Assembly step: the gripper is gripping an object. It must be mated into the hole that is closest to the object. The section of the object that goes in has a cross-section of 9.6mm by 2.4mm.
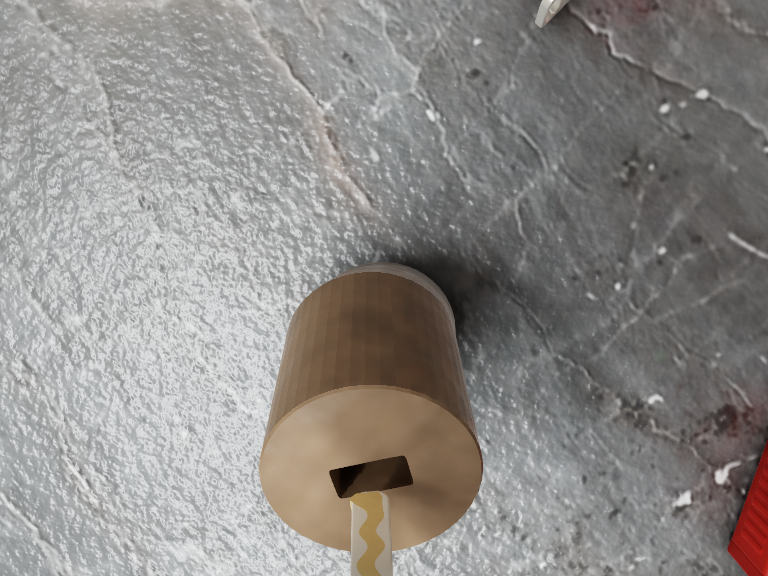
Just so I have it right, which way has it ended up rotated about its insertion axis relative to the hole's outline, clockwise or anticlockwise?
Clockwise
